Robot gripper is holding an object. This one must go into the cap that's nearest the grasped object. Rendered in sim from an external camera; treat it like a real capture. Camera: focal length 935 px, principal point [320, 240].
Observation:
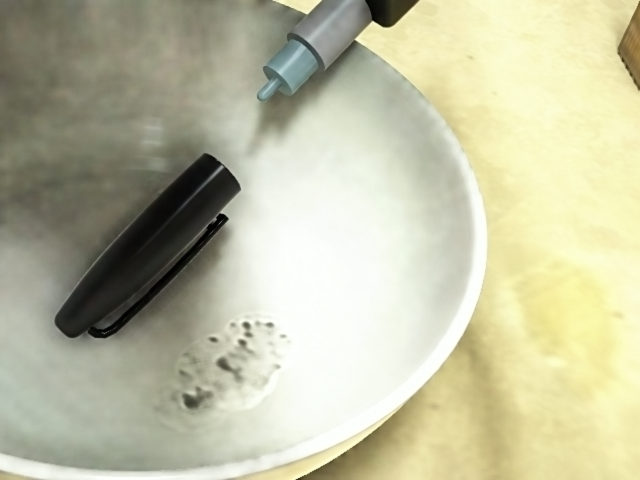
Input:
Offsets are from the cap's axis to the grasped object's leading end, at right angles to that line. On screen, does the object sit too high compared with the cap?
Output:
Yes
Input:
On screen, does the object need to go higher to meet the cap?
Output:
No
